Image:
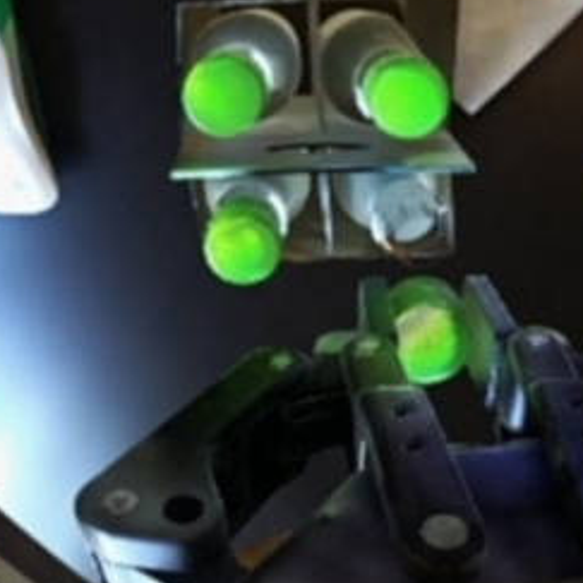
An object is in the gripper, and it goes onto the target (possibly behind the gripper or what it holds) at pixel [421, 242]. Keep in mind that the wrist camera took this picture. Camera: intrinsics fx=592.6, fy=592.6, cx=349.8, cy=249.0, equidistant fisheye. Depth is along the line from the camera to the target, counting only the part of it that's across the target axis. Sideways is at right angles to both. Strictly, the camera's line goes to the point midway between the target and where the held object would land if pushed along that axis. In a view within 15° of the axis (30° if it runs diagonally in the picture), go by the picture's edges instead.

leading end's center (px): (419, 316)
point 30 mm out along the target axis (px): (441, 283)
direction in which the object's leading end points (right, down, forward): [-0.07, -0.34, 0.94]
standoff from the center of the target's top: 32 mm
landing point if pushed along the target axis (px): (400, 269)
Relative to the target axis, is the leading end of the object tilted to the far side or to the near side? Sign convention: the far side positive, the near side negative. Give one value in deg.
4.2
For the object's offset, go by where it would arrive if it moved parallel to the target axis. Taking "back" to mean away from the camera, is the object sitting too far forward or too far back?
too far back
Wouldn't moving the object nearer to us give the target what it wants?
Yes
